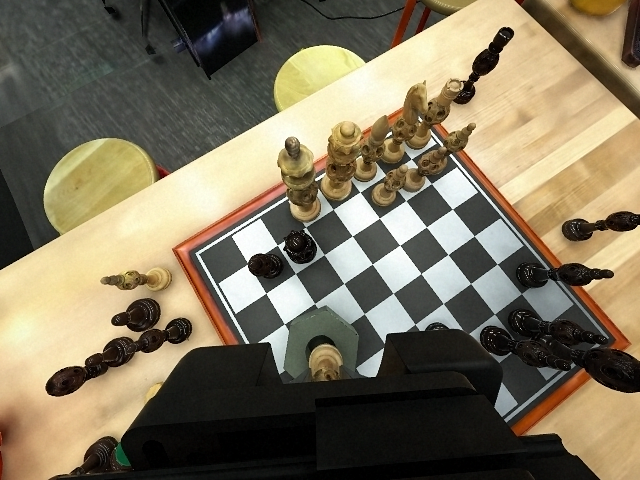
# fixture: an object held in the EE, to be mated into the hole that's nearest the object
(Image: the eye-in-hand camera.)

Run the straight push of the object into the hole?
Not yet. Move the object 0.0039 m left and 0.0015 m closer to the camera. Then push it straight in.

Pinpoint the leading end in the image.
[326, 361]

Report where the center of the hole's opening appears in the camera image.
[321, 352]

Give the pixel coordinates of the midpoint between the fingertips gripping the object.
[324, 372]

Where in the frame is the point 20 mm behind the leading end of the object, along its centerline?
[326, 372]

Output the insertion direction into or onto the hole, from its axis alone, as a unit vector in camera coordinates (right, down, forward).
[0.01, 0.17, 0.99]

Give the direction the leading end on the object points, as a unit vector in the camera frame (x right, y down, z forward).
[0.02, 0.18, 0.98]

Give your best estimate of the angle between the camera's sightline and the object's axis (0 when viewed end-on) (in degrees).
20.4

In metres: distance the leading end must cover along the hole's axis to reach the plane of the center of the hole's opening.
0.0159 m

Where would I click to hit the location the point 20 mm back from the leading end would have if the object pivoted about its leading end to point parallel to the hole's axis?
[326, 372]

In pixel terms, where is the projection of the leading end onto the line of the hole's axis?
[321, 359]

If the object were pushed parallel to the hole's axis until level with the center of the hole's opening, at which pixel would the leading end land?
[325, 354]
